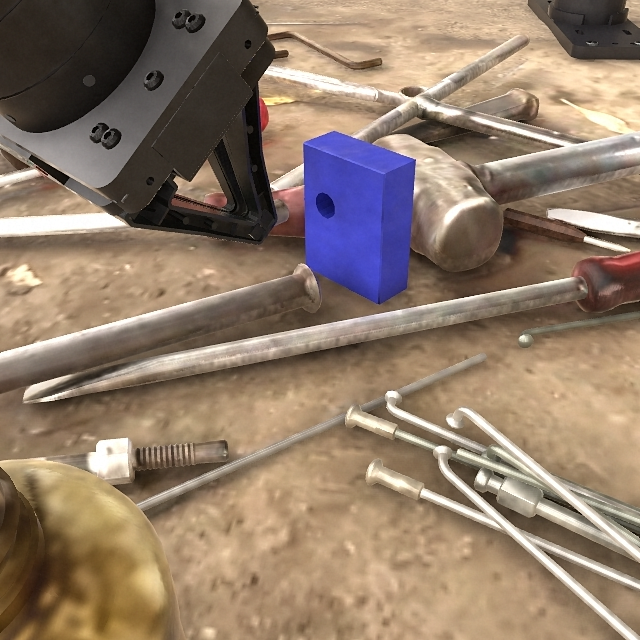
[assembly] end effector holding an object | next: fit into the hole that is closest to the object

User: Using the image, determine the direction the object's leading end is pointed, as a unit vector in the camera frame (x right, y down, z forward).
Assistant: [0.72, -0.40, 0.57]
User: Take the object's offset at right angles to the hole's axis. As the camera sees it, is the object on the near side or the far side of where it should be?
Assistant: the near side
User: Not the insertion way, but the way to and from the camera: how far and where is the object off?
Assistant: 3 mm too close to the camera
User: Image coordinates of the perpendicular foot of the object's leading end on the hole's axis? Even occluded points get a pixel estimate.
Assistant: (283, 224)
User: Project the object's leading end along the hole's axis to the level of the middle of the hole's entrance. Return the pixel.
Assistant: (323, 191)
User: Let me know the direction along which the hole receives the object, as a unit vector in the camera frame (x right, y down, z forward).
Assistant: [0.71, -0.41, 0.57]
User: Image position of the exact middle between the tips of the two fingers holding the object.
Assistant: (253, 221)
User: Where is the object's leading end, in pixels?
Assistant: (282, 209)
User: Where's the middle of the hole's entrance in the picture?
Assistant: (325, 205)
